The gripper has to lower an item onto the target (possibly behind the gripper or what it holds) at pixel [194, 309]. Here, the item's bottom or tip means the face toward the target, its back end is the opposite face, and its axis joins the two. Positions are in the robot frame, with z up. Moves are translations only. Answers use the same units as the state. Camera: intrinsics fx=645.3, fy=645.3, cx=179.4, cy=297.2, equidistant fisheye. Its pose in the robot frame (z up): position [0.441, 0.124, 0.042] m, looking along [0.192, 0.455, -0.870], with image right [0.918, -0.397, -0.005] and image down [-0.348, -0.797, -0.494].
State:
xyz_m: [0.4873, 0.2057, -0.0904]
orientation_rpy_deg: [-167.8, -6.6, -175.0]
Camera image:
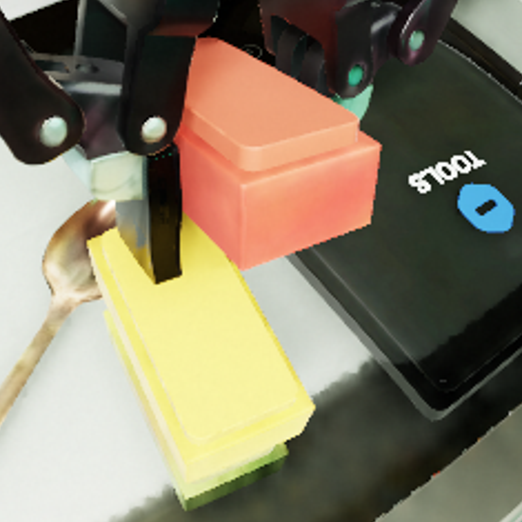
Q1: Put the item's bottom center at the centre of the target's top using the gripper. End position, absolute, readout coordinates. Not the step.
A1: [0.4698, 0.1854, -0.1072]
